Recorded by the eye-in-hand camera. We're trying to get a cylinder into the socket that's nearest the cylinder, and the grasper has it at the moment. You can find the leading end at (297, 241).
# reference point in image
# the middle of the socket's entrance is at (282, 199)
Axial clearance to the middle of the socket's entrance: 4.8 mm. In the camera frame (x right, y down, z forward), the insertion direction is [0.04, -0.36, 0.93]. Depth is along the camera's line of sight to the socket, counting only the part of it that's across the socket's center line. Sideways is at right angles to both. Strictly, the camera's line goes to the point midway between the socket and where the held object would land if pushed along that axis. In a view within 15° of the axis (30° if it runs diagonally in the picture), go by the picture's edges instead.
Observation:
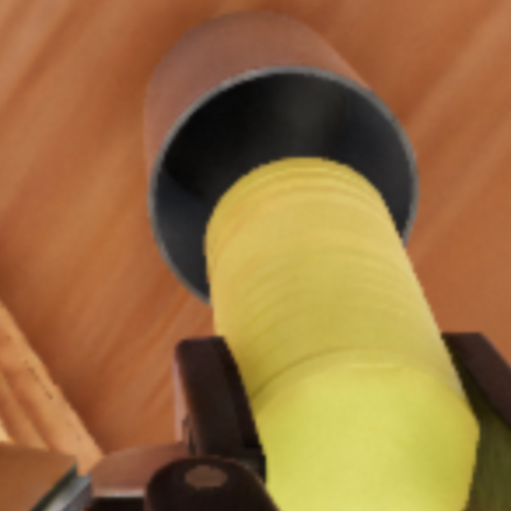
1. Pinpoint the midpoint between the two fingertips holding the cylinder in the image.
(326, 401)
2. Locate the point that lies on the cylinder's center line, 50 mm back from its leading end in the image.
(346, 423)
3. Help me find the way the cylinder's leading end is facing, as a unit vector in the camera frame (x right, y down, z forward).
[0.04, -0.49, 0.87]
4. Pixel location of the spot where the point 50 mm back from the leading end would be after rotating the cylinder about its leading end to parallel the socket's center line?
(351, 371)
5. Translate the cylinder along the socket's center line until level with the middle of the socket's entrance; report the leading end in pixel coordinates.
(293, 232)
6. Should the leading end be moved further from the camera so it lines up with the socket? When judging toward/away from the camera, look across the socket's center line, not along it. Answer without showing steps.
No
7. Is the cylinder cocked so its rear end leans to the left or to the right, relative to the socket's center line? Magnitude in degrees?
Left, 4 degrees
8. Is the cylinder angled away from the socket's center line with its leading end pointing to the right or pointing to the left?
Right
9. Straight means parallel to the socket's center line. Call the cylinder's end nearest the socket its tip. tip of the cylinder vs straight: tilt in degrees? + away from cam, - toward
-8°
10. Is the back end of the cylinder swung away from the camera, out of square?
Yes
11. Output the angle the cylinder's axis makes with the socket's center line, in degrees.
9 degrees
